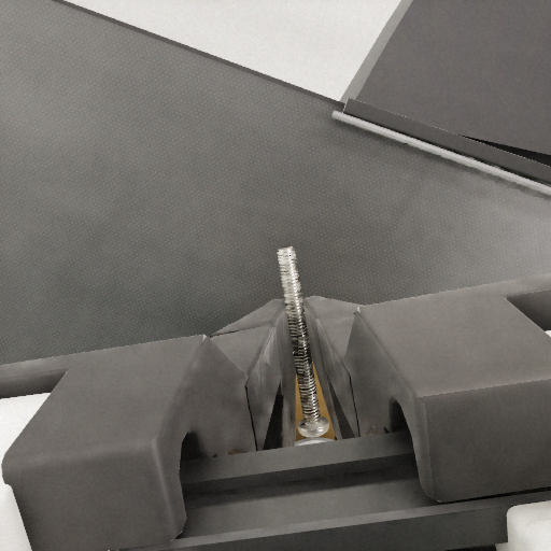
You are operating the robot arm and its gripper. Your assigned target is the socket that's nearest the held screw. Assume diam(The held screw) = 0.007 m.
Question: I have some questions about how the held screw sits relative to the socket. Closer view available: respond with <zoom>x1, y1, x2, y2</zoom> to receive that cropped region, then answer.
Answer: <zoom>210, 260, 450, 500</zoom>
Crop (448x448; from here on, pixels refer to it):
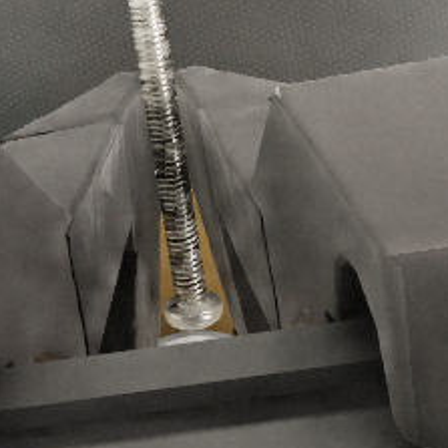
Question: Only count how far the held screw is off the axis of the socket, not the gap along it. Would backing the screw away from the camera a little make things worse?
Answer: Yes
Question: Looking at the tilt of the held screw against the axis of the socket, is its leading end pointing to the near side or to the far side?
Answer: near side
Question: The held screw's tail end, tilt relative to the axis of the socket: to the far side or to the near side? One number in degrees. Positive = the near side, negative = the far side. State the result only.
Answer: -5
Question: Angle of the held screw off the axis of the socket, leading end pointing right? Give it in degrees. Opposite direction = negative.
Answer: 4
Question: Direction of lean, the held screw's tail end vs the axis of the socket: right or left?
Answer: left
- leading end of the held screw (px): [195, 323]
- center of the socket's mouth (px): [196, 362]
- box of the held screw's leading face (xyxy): [166, 310, 224, 336]
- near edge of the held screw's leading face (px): [196, 336]
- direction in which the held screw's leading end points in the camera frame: [0.16, 0.98, 0.15]
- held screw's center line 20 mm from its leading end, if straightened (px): [183, 167]
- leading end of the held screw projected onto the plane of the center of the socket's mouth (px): [196, 336]
